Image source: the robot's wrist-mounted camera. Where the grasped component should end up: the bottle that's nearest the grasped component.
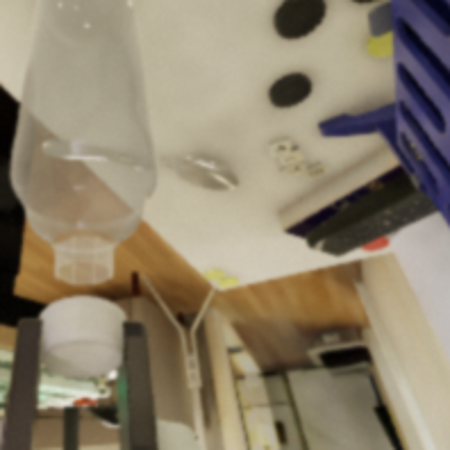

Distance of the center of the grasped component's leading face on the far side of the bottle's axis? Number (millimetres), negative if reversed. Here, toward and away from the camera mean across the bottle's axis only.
-4.4
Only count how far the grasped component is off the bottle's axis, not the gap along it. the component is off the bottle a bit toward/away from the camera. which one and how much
toward, 4.4 mm
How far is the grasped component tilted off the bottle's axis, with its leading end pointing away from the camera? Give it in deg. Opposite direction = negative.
13
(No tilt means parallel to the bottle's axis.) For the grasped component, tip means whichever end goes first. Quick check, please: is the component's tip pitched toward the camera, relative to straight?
No
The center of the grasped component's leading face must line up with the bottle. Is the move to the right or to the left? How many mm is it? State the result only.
0.1 mm right
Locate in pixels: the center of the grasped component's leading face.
[82, 320]
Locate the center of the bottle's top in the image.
[83, 273]
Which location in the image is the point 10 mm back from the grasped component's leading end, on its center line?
[82, 350]
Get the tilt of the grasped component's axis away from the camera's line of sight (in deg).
60
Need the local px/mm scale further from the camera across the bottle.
1.2
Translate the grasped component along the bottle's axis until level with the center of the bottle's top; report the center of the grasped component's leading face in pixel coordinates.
[83, 268]
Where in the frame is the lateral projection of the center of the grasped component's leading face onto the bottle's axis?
[83, 325]
